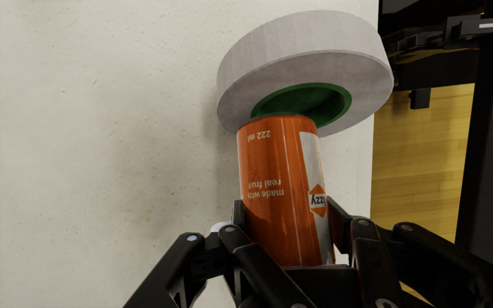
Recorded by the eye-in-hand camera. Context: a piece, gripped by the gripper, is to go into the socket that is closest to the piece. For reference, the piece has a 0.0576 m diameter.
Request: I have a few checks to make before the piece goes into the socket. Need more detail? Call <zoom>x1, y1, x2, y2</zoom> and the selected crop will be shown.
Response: <zoom>150, 18, 440, 308</zoom>
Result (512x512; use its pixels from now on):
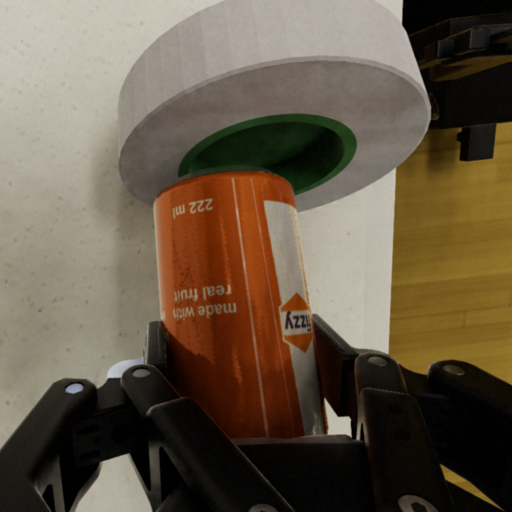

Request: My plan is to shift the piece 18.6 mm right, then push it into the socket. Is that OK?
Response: No. Tilt the piece's rear end 7° toward the camera, pivoting on its leading end. Then make that move, and push it straight in.
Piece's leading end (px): [220, 186]
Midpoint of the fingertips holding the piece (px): [231, 335]
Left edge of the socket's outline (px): [189, 180]
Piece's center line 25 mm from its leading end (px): [226, 244]
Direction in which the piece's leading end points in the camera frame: [-0.07, -0.97, 0.21]
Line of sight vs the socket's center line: 62°
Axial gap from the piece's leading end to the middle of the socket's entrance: 5.5 mm
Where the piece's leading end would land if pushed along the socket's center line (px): [219, 175]
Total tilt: 7°
